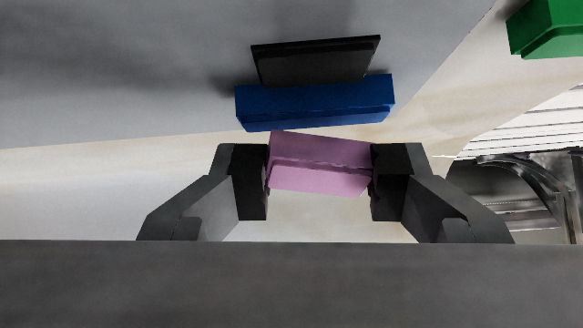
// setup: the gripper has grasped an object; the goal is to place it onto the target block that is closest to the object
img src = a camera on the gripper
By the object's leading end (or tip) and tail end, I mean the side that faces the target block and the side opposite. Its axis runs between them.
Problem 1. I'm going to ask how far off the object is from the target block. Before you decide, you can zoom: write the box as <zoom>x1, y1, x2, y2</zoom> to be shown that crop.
<zoom>160, 8, 480, 328</zoom>
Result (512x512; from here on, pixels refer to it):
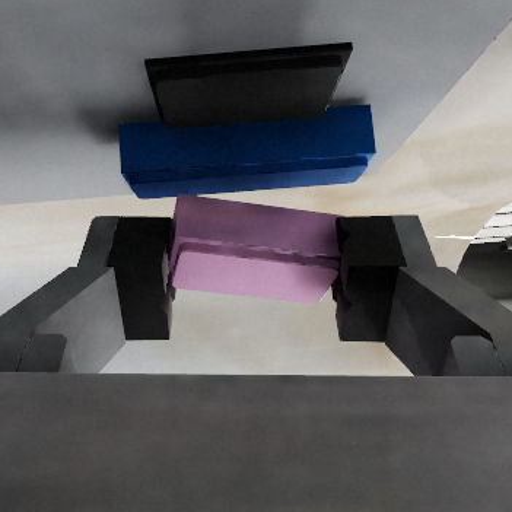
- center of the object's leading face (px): (253, 228)
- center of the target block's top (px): (247, 183)
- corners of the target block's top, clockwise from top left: (127, 184), (371, 164), (356, 183), (137, 200)
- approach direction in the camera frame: [-0.08, -0.99, 0.14]
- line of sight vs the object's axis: 54 deg
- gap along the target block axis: 9.2 mm
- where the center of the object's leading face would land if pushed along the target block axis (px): (249, 183)
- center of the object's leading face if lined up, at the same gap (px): (251, 229)

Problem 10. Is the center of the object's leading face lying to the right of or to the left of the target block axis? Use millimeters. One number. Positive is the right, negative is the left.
0.2

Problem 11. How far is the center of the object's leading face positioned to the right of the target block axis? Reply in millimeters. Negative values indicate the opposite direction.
0.2

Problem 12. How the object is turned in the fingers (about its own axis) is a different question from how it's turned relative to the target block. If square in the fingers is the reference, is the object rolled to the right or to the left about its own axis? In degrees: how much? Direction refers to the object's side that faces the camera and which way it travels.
13 deg right

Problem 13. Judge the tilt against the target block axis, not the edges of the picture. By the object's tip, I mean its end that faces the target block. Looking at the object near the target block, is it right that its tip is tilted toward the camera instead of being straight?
No

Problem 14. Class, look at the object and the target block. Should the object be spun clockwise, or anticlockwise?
anticlockwise

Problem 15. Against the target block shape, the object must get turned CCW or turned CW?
CCW

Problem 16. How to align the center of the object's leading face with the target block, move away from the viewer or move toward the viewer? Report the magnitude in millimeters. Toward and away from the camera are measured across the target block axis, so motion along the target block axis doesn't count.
0.4 mm away
